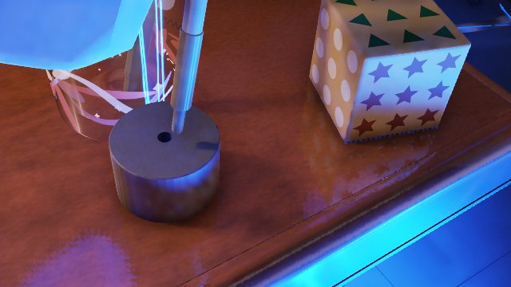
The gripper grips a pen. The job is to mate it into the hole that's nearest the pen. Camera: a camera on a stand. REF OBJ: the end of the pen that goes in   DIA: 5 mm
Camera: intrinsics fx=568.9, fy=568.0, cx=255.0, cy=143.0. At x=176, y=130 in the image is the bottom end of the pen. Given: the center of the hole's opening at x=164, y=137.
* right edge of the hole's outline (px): x=172, y=136
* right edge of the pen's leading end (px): x=182, y=130
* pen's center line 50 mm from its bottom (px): x=191, y=32
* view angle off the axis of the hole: 45°
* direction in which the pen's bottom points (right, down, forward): [-0.20, 0.73, 0.65]
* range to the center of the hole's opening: 25.9 cm
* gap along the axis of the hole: 7.3 mm
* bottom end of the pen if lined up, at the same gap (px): x=163, y=125
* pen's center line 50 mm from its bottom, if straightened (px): x=171, y=35
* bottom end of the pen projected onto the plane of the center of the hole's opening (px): x=177, y=141

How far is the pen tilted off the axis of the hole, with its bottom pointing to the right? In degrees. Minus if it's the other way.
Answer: -9

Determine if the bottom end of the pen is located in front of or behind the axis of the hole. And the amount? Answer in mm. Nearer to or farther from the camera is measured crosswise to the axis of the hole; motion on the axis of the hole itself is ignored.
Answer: in front, 3.5 mm

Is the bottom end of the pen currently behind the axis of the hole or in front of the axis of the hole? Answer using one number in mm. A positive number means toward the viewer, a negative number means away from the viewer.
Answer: 3.5

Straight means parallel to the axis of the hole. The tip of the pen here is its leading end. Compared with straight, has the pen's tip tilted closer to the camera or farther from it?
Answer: Closer to the camera.

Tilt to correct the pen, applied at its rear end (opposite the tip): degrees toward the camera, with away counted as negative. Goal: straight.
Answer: 3°

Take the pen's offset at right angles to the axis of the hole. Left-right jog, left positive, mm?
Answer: 5.5 mm

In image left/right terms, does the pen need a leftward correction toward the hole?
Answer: Yes
